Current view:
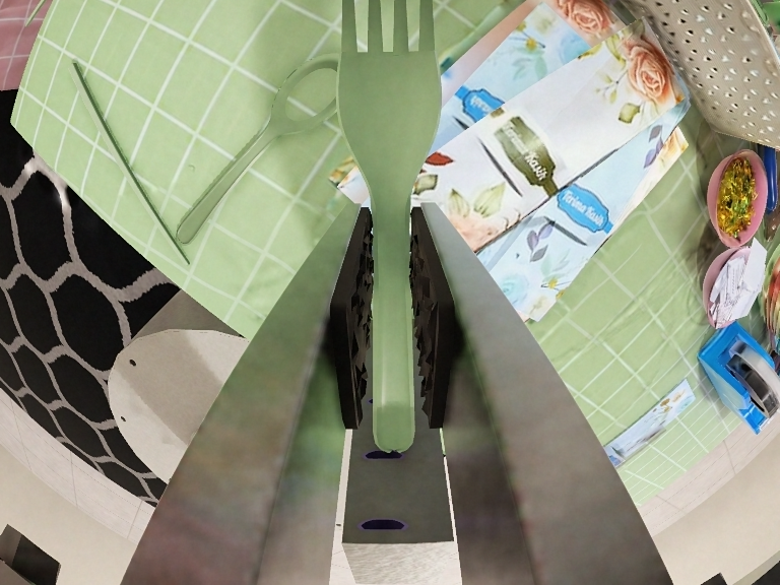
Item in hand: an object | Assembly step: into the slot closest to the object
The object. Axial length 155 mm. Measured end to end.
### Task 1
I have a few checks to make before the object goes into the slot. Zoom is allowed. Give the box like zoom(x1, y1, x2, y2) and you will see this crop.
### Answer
zoom(310, 330, 520, 540)
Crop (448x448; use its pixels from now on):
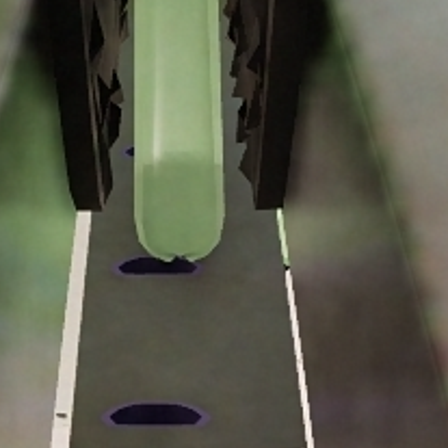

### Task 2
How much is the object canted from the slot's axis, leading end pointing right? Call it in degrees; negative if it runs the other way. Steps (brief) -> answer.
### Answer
Leading end at (179, 257)
50 mm back along its center line: (177, 43)
If it were straight, that would be at (176, 39)
The difference has a component of 1.0 px right
At about 7.15 px/mm, that's 1.0 / 7.15 = 0.1 mm
Its rear end leans asin(0.1 / 50) = 0° that way
Final answer: 0

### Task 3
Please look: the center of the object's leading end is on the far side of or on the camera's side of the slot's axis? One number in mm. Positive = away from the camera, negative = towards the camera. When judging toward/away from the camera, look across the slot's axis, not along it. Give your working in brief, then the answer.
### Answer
Leading end at (179, 257), slot at (157, 265)
Gap along the axis ≈ 16.2 mm
Pushed straight in, it lands at (180, 304)
Its miss has a component of 39.9 px towards the camera
Scale that way ≈ 3.91 px/mm
Offset = 39.9 / 3.91 = 10.2 mm
Final answer: -10.2

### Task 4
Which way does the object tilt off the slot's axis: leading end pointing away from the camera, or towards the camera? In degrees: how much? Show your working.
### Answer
If it were straight, the object would be seen about 37° from end-on
It's seen about 36° from end-on
Its rear end leans 37 - 36 = 1° towards the camera, so its leading end points away from the camera
Final answer: away, 1°

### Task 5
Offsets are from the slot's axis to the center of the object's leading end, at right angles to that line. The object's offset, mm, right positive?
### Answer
4.3 mm

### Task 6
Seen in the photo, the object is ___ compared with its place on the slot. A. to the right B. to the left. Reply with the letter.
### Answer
A
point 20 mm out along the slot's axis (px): (154, 203)
